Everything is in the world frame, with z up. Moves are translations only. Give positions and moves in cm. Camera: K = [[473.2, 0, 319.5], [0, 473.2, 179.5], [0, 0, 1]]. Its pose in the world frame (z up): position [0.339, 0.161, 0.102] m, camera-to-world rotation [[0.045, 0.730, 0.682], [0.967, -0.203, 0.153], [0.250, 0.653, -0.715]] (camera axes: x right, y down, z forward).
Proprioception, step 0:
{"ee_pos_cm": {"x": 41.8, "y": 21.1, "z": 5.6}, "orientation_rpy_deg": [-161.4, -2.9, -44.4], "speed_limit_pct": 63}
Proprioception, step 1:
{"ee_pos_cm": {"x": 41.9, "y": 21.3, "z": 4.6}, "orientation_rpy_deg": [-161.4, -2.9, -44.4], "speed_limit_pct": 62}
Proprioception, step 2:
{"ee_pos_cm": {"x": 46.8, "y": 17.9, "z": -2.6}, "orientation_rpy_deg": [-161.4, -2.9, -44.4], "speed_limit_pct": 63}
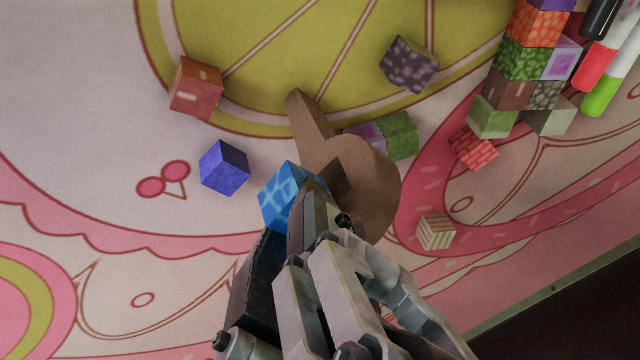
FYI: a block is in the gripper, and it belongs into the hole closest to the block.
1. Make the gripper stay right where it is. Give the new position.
{"x": 46.8, "y": 17.9, "z": -2.6}

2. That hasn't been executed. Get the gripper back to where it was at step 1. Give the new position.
{"x": 41.9, "y": 21.3, "z": 4.6}

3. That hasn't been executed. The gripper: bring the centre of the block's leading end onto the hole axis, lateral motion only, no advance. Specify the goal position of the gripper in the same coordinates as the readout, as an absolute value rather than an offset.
{"x": 46.5, "y": 18.2, "z": -4.1}
